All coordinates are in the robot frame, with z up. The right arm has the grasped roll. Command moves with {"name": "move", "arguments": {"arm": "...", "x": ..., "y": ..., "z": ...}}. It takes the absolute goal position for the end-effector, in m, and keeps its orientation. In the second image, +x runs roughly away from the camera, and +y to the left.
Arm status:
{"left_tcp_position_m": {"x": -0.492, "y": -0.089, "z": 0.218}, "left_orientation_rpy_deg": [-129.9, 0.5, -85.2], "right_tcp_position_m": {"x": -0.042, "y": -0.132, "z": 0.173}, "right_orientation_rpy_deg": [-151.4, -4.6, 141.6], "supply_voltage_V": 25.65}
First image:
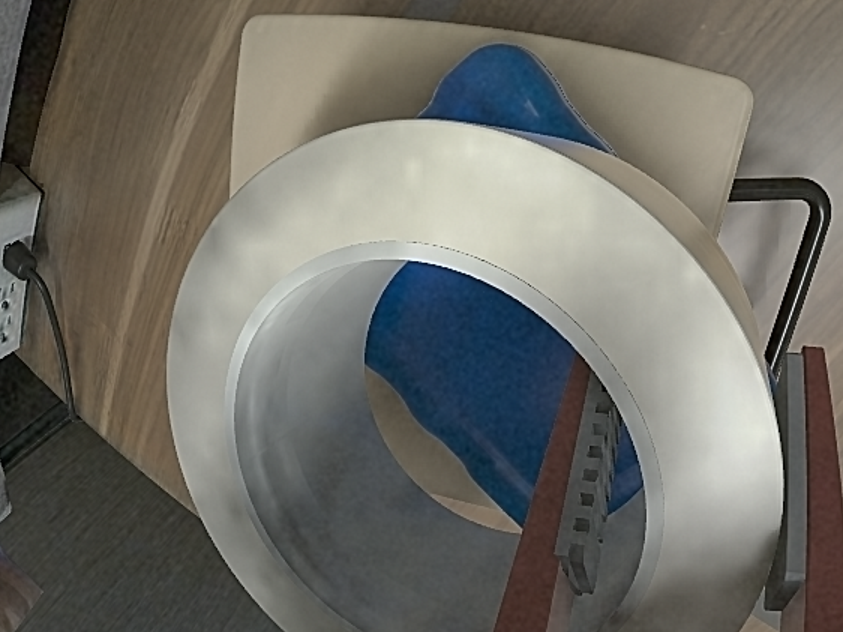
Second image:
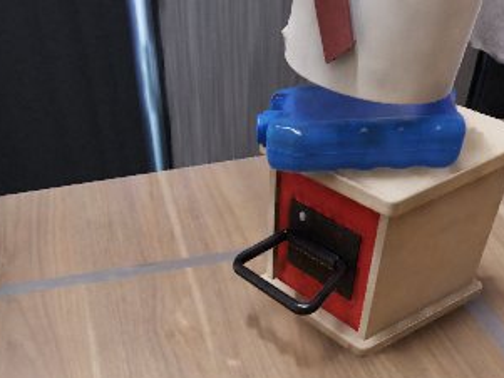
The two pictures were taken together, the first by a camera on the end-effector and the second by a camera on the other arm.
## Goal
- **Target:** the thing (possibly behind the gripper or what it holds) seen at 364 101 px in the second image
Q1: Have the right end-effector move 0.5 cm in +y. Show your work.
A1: Now at {"x": -0.042, "y": -0.132, "z": 0.173}
Move by {"x": 0.000, "y": 0.005, "z": 0.000}
x: -0.042 + 0.000 = -0.042
y: -0.132 + 0.005 = -0.127
z: 0.173 + 0.000 = 0.173
Final answer: {"name": "move", "arguments": {"arm": "right", "x": -0.042, "y": -0.127, "z": 0.173}}
